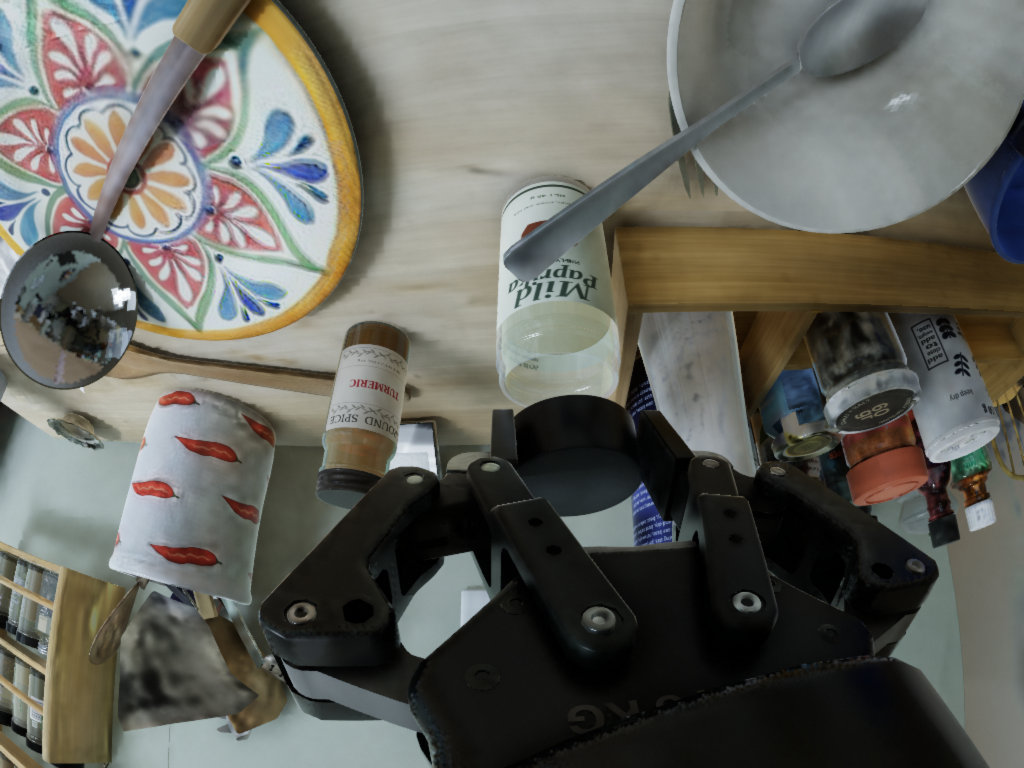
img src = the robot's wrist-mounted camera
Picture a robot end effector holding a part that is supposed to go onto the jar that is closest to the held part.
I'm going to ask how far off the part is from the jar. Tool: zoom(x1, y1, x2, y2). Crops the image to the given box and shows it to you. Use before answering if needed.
zoom(400, 270, 660, 530)
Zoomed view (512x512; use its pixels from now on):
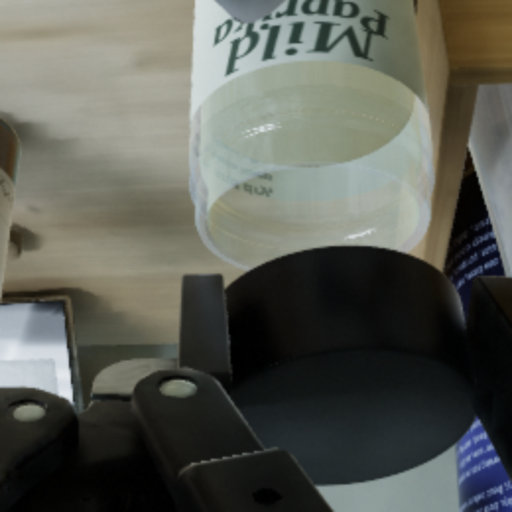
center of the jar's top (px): x=313, y=226
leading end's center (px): x=333, y=329
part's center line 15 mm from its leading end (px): x=341, y=397
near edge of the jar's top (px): x=309, y=159
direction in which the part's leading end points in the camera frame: [-0.02, -0.74, 0.67]
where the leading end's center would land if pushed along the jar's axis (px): x=330, y=256
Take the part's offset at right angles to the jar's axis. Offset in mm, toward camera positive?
-11.6 mm
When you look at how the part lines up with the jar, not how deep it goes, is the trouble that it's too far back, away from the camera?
Yes
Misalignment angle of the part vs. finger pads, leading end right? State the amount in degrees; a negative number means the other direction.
0
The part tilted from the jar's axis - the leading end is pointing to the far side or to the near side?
far side
